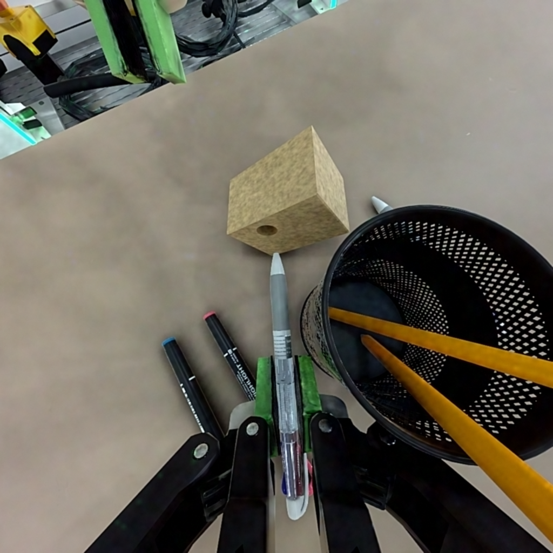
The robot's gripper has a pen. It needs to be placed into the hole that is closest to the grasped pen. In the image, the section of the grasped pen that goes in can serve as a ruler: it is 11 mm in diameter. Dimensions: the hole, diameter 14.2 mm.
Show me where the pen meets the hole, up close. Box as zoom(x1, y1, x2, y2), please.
zoom(200, 160, 330, 290)
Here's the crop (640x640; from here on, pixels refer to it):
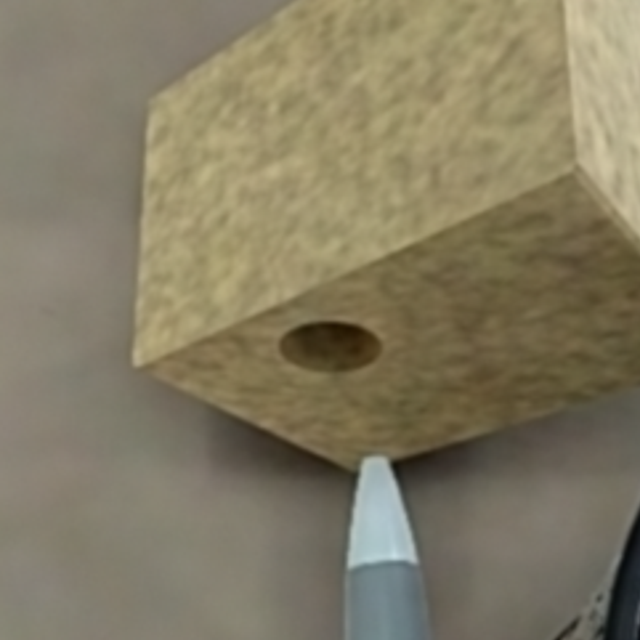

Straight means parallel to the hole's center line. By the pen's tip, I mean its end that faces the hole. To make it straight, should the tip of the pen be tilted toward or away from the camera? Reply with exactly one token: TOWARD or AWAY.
AWAY

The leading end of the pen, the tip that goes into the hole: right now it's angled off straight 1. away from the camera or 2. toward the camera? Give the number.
2

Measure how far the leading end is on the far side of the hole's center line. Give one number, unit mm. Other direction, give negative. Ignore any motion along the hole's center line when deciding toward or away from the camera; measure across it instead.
+5

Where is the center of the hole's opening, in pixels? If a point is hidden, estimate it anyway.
(330, 348)

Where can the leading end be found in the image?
(375, 459)

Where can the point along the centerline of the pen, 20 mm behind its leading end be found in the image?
(384, 602)

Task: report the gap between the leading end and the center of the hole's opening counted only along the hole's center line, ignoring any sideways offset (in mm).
14 mm

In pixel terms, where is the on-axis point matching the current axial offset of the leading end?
(330, 444)
